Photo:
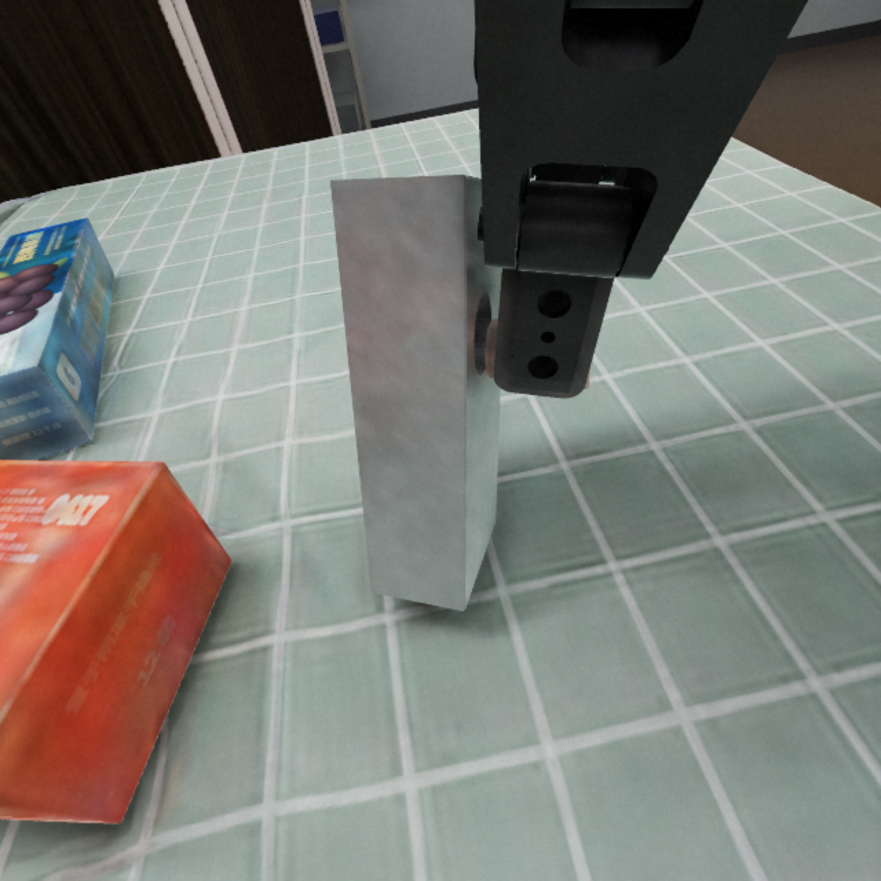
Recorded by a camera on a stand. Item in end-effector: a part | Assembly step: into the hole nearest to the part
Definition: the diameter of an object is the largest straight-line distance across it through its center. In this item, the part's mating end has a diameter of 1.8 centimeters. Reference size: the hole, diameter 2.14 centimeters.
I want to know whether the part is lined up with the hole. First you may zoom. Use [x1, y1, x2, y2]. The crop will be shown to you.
[380, 210, 600, 430]
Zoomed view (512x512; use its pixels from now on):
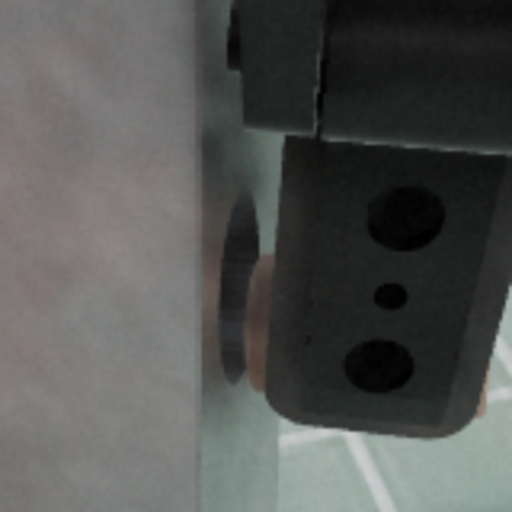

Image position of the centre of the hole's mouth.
(240, 289)

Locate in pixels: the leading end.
(257, 323)

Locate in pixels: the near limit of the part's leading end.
(243, 323)

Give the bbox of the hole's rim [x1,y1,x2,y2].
[218, 189, 259, 385]

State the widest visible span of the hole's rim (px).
196

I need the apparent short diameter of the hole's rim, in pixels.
39

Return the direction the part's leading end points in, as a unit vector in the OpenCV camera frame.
[-0.96, -0.09, 0.28]

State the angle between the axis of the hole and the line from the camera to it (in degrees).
78

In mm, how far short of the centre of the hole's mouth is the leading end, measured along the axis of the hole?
1 mm

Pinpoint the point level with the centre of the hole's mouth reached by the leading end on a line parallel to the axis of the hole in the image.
(249, 322)

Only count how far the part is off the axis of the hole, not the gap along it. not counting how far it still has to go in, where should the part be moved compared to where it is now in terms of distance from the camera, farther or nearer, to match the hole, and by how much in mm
nearer, 7 mm
